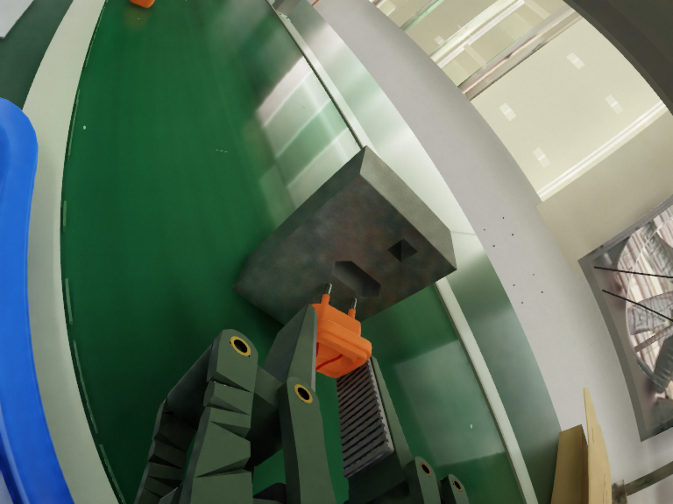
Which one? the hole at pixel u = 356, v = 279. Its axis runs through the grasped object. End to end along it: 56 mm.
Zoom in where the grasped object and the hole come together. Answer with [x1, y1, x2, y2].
[270, 240, 440, 410]
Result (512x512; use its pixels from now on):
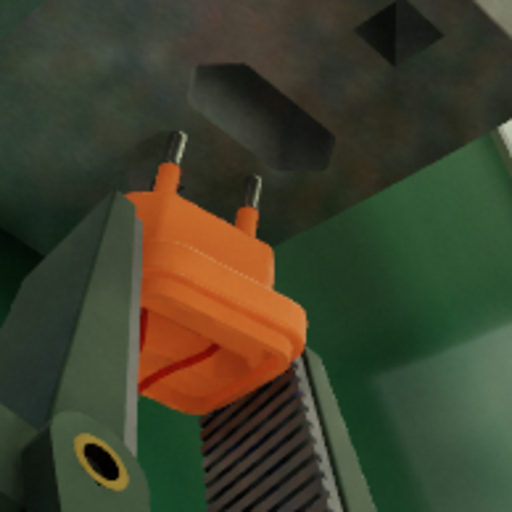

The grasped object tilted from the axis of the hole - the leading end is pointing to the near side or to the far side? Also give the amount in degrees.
far side, 1 degree

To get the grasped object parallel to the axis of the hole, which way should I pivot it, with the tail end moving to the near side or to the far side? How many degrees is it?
far side, 1 degree

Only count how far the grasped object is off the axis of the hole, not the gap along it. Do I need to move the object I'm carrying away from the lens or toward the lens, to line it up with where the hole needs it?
I need to move it toward the lens.

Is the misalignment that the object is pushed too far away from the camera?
Yes
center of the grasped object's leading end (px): x=216, y=157
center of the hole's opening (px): x=262, y=120
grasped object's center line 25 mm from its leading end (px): x=196, y=259
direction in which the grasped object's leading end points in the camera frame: [0.15, -0.62, 0.77]
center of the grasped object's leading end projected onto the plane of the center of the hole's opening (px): x=217, y=149
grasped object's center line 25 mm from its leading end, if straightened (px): x=194, y=261
